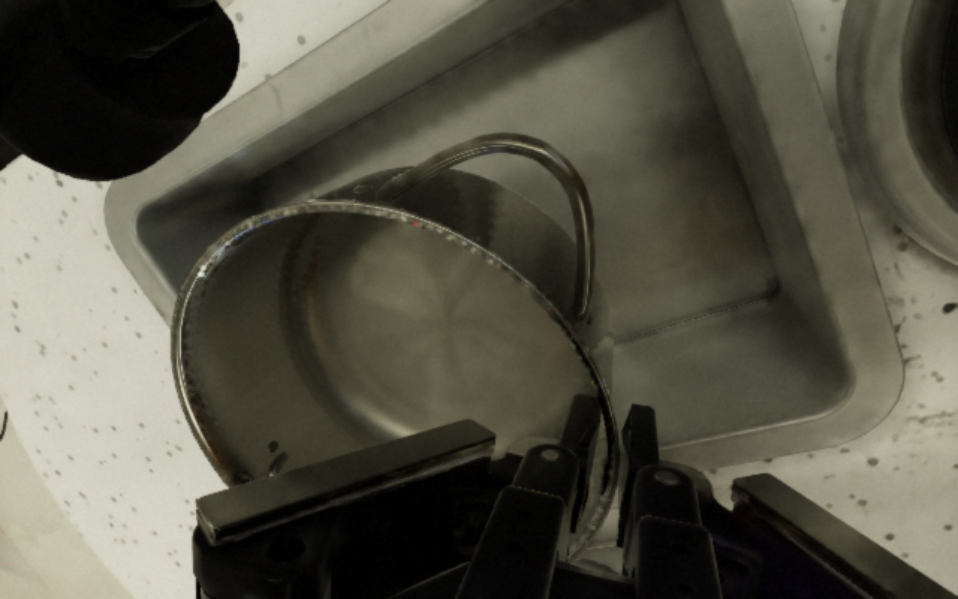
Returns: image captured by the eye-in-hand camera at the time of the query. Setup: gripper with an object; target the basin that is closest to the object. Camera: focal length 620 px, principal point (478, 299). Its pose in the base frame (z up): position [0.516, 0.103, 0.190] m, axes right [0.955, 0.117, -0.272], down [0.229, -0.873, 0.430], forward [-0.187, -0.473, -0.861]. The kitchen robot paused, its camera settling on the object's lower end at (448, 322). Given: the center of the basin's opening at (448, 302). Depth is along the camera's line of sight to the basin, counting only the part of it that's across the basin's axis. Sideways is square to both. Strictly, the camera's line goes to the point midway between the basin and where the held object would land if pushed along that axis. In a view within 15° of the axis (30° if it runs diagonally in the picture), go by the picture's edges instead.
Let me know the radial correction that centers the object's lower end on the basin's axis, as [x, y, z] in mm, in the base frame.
[-1.8, 6.3, 0.0]

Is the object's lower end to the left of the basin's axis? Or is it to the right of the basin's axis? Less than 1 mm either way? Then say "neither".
right

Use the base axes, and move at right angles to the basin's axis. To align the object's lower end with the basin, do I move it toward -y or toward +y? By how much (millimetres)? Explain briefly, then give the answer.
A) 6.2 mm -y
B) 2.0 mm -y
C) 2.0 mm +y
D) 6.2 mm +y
Move to the right ≈ -4.2 mm, along [0.91, -0.42, 0.00]
Move further from the camera ≈ -4.9 mm, along [-0.42, -0.91, 0.00]
y: -4.2 × -0.42 + -4.9 × -0.91 = 6.2 mm
So: D

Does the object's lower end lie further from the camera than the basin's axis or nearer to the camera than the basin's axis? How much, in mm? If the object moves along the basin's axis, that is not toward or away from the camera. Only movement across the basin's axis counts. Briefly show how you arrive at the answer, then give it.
Leading end at (448, 322), basin at (448, 302)
Gap along the axis ≈ 3.5 mm
Pushed straight in, it lands at (451, 318)
Its miss has a component of 11.6 px further from the camera
Scale that way ≈ 2.34 px/mm
Offset = 11.6 / 2.34 = 5.0 mm
So: 5.0 mm further

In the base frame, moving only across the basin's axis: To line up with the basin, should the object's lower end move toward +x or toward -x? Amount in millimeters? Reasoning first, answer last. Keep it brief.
Move to the right ≈ -4.2 mm, along [0.91, -0.42, 0.00]
Move further from the camera ≈ -4.9 mm, along [-0.42, -0.91, 0.00]
x: -4.2 × 0.91 + -4.9 × -0.42 = -1.8 mm
So: 1.8 mm -x

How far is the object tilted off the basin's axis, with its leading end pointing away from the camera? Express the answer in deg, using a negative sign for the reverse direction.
-1

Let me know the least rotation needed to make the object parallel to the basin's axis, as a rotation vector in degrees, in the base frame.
[-1, 0, 0]

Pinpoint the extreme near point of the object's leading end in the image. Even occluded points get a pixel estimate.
(527, 211)

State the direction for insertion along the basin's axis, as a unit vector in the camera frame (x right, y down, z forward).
[0.27, -0.43, 0.86]

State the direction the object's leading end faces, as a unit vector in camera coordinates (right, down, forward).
[0.27, -0.44, 0.85]

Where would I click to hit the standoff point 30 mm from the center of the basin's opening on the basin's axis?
(418, 343)

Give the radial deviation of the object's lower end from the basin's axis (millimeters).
6.5
